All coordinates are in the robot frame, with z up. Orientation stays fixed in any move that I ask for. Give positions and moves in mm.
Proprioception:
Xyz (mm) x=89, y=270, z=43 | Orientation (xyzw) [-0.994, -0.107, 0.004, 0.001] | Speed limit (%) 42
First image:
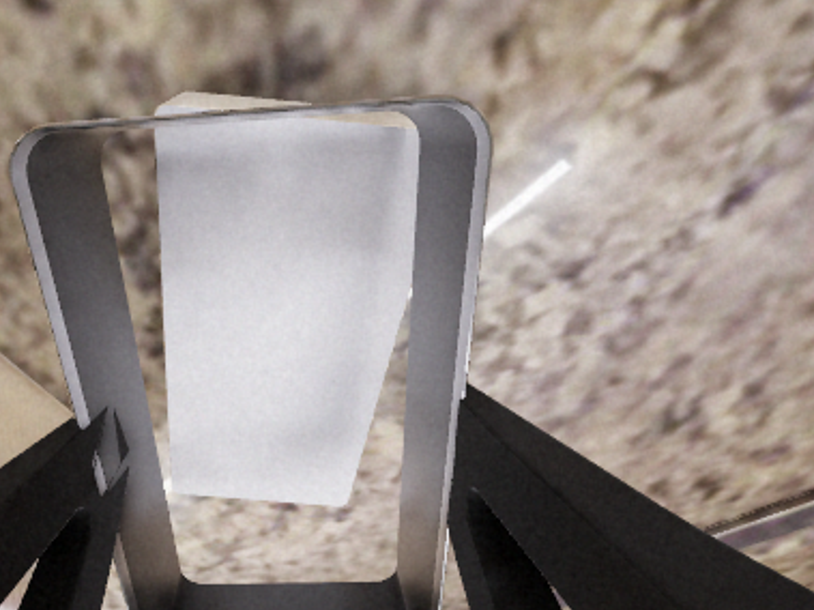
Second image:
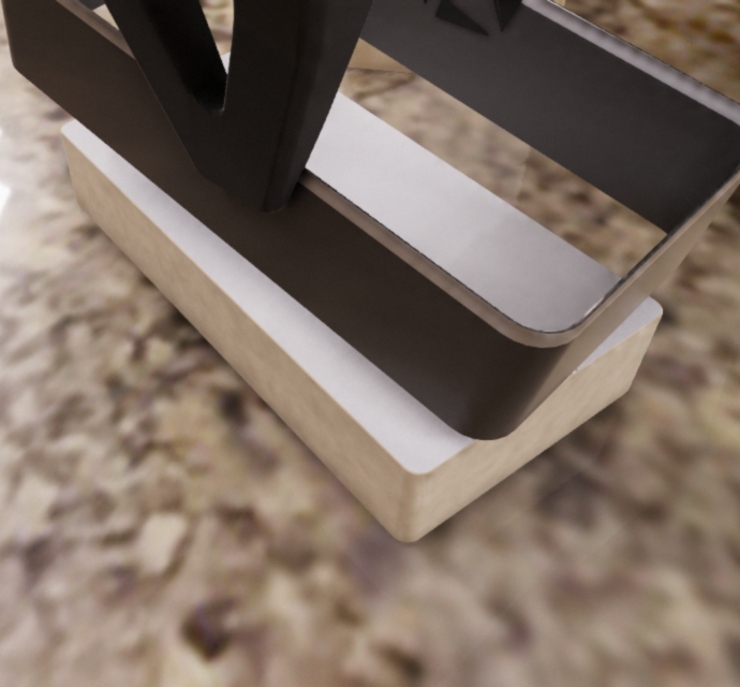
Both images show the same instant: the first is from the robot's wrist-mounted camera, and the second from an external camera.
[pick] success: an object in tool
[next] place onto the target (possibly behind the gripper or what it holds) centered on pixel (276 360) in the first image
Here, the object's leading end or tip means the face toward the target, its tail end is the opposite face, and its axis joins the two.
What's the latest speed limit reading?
42%
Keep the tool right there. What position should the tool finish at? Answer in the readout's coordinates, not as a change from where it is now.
x=89, y=270, z=43
